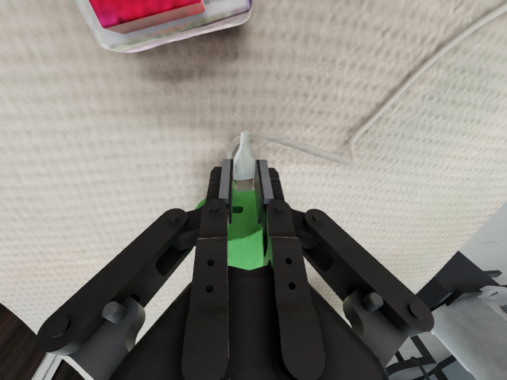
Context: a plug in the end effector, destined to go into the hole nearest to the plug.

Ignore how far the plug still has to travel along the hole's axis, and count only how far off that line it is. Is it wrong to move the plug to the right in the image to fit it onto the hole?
Yes
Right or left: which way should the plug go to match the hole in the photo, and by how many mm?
Left, 9.7 mm
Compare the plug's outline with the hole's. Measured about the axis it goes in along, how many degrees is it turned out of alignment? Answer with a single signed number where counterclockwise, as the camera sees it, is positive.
+24 degrees
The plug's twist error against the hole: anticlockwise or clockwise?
The twist error is anticlockwise.
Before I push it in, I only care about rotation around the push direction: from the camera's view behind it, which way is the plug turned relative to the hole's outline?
Counterclockwise
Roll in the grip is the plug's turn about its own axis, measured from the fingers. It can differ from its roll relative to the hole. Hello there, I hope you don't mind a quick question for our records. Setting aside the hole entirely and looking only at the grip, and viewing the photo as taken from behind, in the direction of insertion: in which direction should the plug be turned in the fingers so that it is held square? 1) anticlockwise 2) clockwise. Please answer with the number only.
2
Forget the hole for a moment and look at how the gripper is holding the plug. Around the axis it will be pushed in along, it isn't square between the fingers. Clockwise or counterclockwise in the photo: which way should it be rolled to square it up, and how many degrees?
clockwise, 14 degrees
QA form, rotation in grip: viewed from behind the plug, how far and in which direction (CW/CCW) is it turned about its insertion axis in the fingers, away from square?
14° CCW
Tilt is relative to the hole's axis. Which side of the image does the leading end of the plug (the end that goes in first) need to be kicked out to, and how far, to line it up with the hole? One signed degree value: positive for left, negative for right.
-6°
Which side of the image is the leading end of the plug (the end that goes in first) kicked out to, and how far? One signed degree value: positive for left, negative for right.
6°
